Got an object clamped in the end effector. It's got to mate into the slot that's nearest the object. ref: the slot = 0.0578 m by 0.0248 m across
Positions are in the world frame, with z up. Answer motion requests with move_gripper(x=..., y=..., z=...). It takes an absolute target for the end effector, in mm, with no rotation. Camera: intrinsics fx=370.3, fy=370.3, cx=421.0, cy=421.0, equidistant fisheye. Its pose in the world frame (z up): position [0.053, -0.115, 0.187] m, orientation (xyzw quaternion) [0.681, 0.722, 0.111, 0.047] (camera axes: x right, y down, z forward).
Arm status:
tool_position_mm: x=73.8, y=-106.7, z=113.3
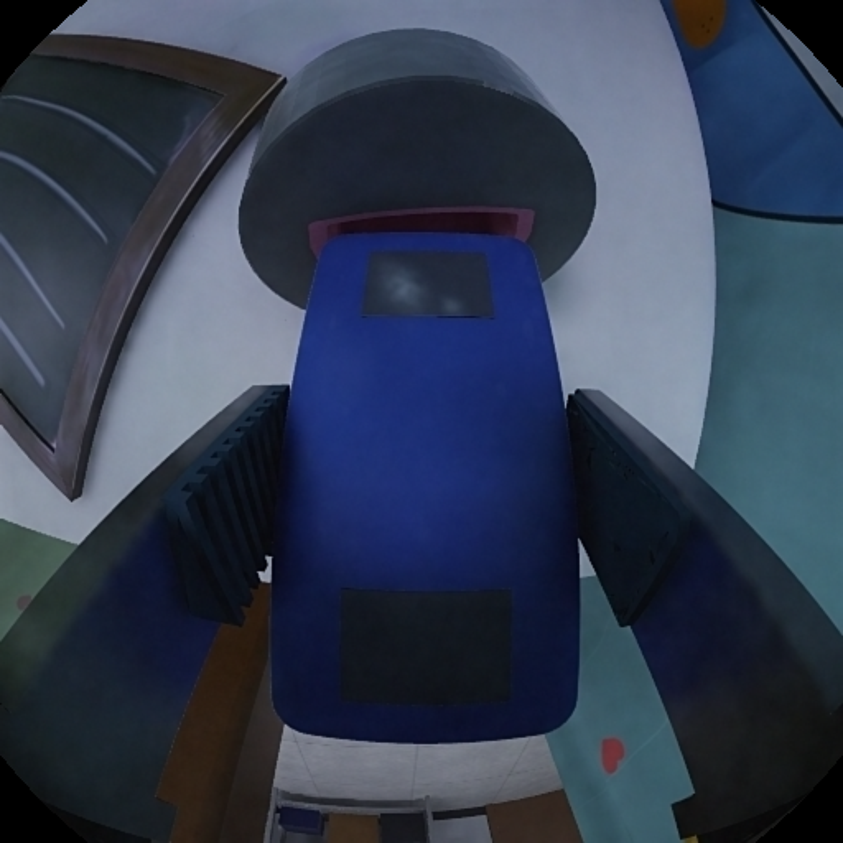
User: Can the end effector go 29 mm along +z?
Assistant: move_gripper(x=73.8, y=-106.7, z=142.3)
